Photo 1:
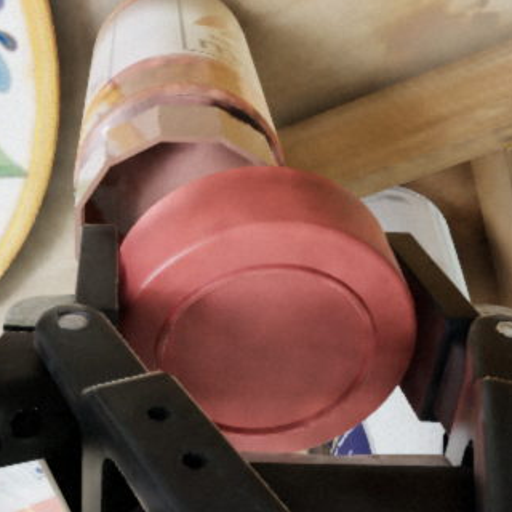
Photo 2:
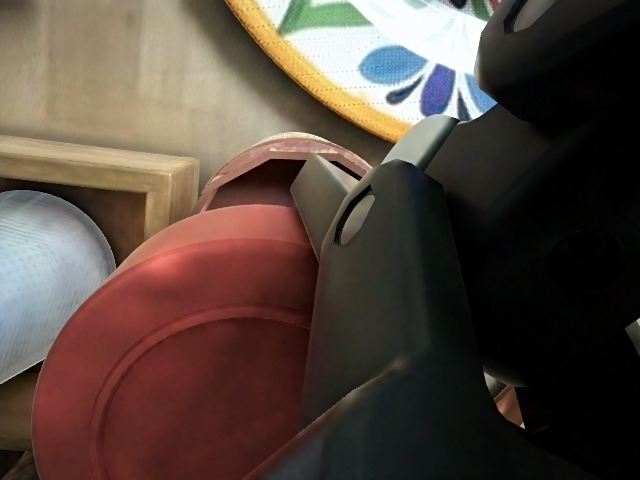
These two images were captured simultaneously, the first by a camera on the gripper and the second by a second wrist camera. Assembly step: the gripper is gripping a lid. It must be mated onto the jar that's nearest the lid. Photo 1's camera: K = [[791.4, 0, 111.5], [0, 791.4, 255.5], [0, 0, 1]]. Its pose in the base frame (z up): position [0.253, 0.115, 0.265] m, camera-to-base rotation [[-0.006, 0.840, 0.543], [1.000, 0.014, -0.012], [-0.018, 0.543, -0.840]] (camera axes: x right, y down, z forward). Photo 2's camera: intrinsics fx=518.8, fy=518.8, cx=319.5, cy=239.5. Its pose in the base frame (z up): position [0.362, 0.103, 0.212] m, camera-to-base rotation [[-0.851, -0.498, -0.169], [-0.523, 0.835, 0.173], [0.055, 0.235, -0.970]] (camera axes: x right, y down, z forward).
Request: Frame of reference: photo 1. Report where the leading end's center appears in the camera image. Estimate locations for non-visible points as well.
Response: [249, 291]

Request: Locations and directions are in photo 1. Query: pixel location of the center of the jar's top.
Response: [183, 236]

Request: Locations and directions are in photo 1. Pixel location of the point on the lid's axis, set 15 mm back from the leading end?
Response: [261, 338]

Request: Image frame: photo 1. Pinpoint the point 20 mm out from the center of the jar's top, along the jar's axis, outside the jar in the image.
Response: [189, 288]

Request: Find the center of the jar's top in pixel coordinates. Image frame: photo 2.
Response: [300, 277]

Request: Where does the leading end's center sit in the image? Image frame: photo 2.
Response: [262, 375]

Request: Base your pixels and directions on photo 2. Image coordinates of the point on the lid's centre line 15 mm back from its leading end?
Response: [255, 431]

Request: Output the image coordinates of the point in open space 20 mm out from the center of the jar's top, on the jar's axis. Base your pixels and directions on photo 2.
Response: [302, 316]

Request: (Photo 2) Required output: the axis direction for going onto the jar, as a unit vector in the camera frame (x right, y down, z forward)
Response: [-0.05, -0.24, 0.97]

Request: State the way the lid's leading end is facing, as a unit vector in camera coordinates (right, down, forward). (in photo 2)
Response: [-0.04, -0.25, 0.97]

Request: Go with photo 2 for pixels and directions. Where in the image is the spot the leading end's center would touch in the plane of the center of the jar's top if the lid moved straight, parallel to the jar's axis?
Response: [267, 326]

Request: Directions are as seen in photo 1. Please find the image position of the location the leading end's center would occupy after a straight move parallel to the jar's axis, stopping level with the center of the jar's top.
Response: [237, 238]

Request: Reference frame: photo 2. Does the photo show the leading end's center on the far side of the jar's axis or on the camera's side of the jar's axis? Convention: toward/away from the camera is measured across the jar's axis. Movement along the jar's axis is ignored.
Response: far side

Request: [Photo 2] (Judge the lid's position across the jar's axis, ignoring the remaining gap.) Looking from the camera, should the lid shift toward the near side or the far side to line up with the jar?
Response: Near side

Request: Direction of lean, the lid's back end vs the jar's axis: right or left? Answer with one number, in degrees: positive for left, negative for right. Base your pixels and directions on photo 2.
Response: 0.7
